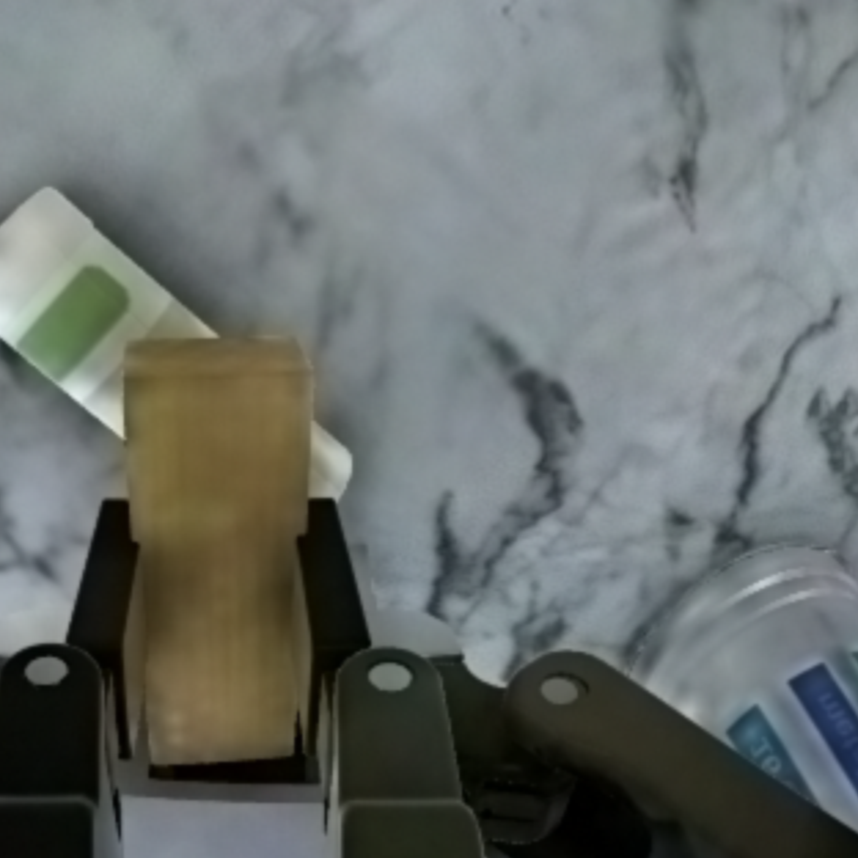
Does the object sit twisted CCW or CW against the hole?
It sits twisted 8.7° CCW.
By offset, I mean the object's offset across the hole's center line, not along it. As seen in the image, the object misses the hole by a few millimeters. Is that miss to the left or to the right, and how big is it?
To the left, 3.1 mm
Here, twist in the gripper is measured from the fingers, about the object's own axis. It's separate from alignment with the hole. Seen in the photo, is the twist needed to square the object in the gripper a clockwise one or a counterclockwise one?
It's a clockwise twist.
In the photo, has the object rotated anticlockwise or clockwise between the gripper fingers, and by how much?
It has rotated 5.1° anticlockwise between the fingers.
